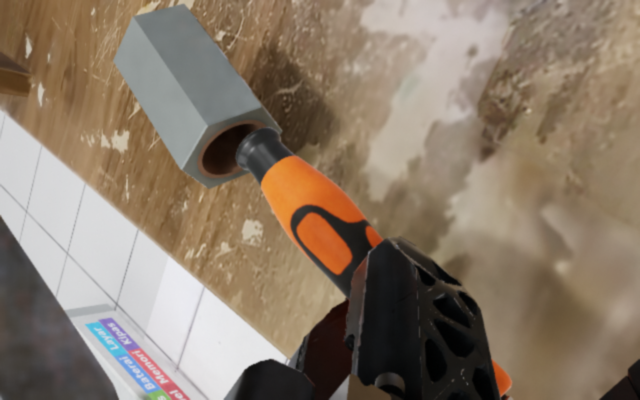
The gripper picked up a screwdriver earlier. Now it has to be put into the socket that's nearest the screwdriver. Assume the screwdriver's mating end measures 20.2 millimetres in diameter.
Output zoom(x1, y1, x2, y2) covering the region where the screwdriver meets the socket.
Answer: zoom(120, 0, 460, 340)
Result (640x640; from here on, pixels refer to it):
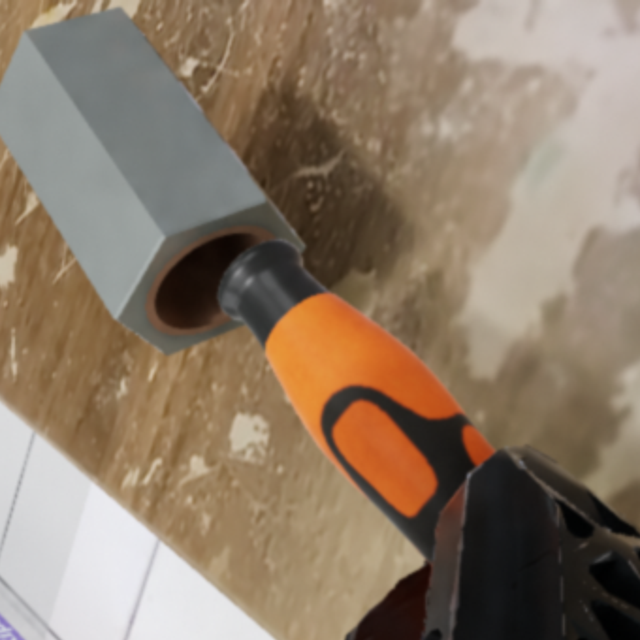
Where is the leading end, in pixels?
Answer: x=252, y=271
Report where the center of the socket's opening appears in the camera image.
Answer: x=214, y=282
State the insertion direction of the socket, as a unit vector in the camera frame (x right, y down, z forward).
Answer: [-0.54, -0.73, 0.42]
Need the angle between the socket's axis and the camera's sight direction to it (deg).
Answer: 56
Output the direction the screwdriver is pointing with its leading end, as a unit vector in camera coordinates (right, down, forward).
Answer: [-0.61, -0.68, 0.40]
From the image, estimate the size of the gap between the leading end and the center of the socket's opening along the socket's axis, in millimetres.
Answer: 7.1
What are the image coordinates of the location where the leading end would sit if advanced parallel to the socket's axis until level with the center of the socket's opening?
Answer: x=231, y=241
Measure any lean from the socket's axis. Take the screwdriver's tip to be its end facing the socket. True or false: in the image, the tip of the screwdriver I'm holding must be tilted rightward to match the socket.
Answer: True
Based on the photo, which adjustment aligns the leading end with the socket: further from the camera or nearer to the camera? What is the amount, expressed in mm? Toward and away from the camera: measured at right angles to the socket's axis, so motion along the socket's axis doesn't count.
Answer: 7.0 mm further
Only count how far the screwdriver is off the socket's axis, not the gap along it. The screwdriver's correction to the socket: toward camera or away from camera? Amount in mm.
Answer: Away from camera, 7.0 mm.
